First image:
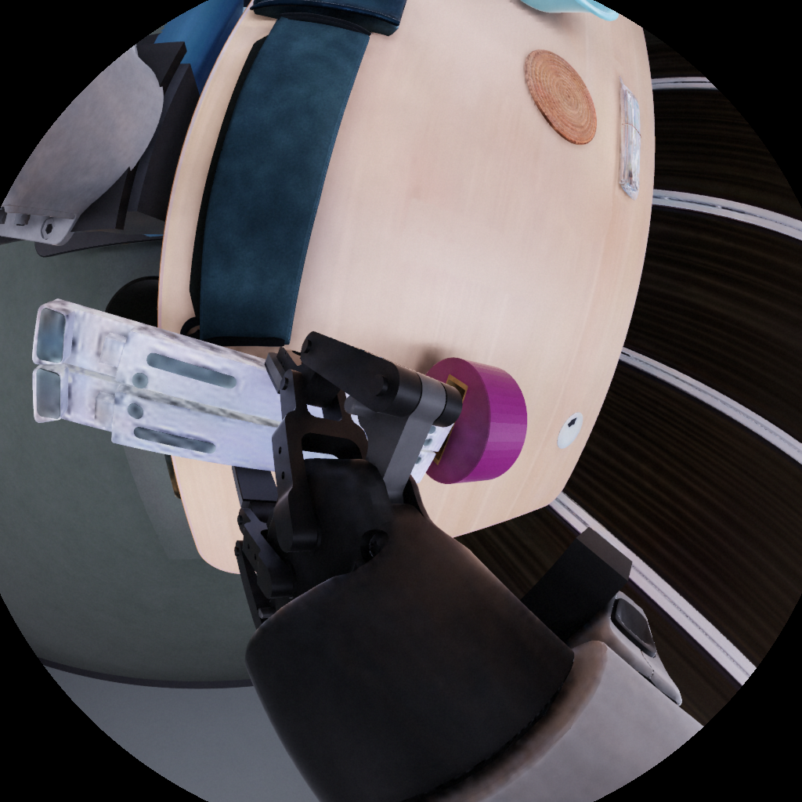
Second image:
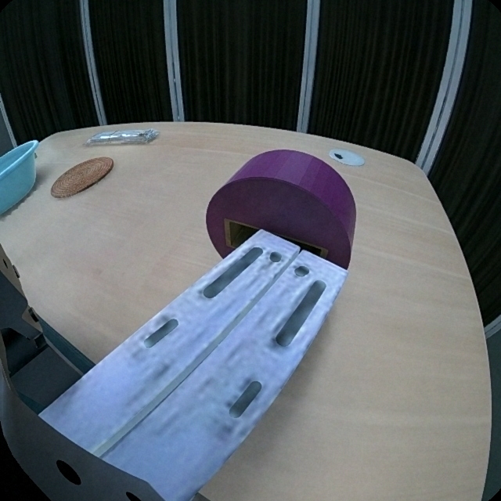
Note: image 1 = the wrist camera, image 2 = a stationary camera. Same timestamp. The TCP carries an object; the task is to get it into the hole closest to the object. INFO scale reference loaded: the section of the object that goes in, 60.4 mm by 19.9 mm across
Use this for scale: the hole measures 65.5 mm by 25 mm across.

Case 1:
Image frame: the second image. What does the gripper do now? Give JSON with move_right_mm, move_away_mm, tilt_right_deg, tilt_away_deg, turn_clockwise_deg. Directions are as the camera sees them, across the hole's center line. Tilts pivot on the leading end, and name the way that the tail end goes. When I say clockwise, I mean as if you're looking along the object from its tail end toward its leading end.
{"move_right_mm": -20.2, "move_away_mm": 12.1, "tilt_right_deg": 13, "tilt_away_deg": 6, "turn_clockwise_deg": -1}
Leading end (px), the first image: (430, 447)
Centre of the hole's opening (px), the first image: (443, 420)
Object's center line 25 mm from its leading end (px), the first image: (408, 444)
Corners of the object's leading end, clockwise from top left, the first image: (440, 410), (455, 422), (419, 483), (407, 469)
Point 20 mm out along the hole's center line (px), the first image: (424, 418)
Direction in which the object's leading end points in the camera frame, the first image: [0.72, 0.21, 0.66]
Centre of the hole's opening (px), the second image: (272, 247)
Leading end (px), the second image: (300, 260)
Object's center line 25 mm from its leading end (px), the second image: (281, 284)
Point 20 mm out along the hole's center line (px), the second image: (261, 268)
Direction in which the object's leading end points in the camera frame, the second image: [0.57, -0.50, 0.65]
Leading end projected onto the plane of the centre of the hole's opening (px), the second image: (305, 248)
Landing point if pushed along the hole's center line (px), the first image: (440, 447)
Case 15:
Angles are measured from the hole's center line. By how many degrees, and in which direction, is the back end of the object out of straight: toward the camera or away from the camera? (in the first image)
13°, toward the camera
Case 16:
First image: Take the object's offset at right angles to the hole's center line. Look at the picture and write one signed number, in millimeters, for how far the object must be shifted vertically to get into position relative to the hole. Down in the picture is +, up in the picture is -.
-23.4 mm
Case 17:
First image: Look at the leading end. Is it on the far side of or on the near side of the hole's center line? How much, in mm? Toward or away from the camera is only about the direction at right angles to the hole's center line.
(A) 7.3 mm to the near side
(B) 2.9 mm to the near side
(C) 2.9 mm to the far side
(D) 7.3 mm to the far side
C
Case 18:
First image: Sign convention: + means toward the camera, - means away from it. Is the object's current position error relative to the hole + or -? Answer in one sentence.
The error is -.
